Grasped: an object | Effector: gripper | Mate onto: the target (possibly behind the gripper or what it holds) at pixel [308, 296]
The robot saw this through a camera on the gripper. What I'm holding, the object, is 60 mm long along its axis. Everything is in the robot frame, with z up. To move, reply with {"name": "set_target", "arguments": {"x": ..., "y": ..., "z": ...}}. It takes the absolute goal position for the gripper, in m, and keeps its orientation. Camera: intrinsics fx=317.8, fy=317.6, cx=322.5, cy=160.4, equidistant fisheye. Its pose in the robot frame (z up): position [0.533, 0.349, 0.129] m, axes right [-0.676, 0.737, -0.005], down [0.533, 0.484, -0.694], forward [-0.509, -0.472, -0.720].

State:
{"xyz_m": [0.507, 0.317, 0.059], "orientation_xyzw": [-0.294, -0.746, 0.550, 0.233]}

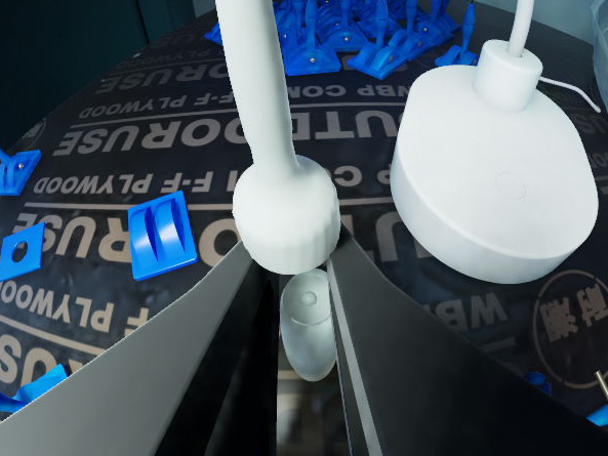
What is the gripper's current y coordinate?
0.317 m
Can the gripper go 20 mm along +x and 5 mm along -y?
{"name": "set_target", "arguments": {"x": 0.527, "y": 0.312, "z": 0.059}}
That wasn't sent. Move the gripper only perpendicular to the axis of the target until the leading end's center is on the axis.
{"name": "set_target", "arguments": {"x": 0.508, "y": 0.321, "z": 0.059}}
